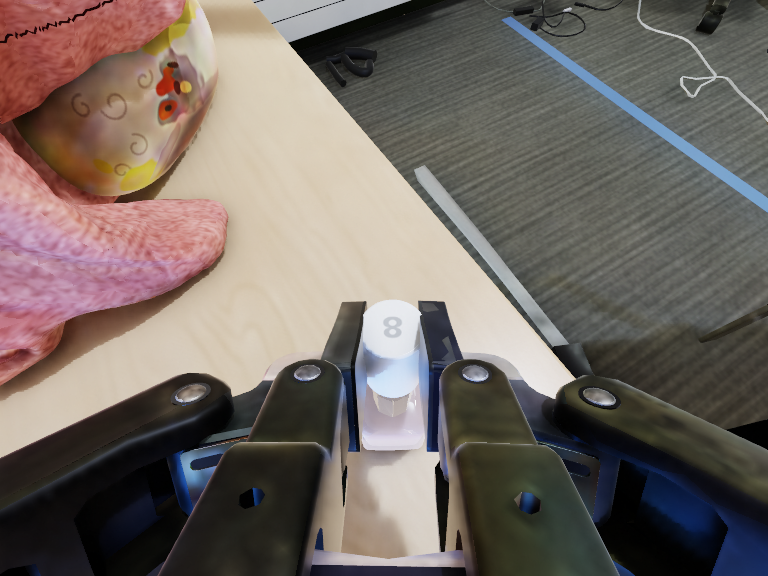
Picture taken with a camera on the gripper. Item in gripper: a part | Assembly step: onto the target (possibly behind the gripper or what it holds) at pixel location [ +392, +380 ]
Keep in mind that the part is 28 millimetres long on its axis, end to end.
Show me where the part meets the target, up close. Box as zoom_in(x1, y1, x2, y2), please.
zoom_in(340, 310, 450, 420)
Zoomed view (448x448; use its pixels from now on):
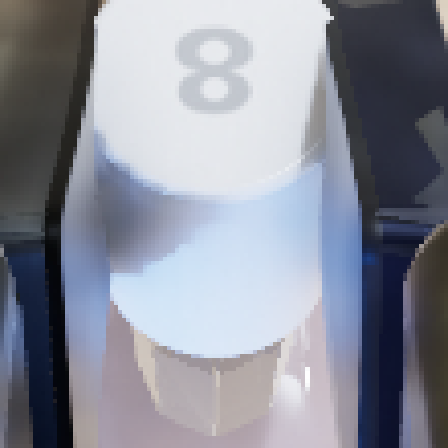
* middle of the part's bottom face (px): (215, 243)
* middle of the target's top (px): (215, 286)
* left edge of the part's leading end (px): (98, 241)
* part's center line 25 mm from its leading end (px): (214, 89)
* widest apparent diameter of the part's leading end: 234 px
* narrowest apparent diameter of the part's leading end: 220 px
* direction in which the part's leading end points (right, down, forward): [0.02, 0.56, 0.83]
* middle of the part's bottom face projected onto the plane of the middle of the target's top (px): (215, 258)
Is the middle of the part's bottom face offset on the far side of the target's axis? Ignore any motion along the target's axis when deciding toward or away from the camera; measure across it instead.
yes
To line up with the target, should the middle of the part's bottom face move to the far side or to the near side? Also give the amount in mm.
near side, 2 mm
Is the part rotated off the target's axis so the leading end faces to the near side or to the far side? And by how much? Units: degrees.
near side, 5°
